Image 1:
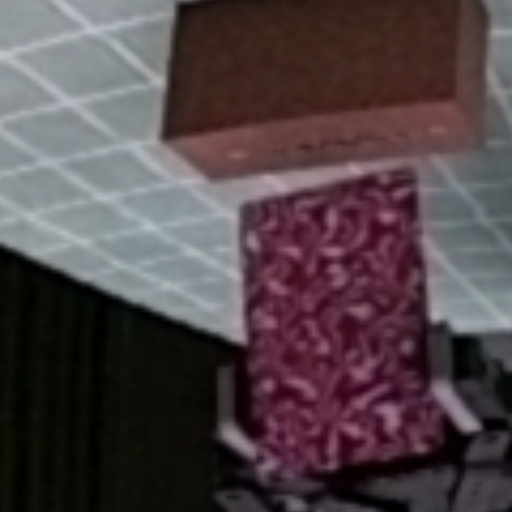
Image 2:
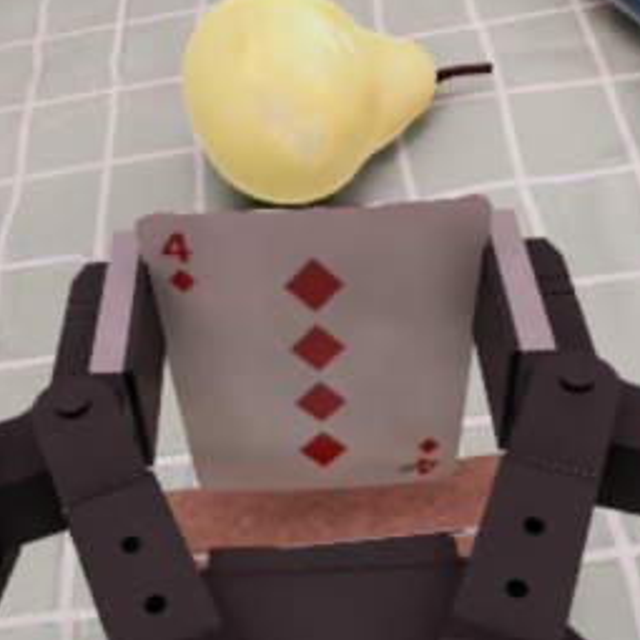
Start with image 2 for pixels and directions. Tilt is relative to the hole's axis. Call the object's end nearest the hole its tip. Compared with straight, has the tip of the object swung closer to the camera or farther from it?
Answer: farther

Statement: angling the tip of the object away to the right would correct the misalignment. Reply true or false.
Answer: true

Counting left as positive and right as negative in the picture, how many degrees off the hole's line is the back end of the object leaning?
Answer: -6°

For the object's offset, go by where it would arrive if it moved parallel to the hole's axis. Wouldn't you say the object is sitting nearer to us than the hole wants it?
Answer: No

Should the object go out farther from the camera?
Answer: No

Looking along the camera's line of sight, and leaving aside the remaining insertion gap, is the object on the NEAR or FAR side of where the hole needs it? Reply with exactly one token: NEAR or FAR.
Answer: FAR
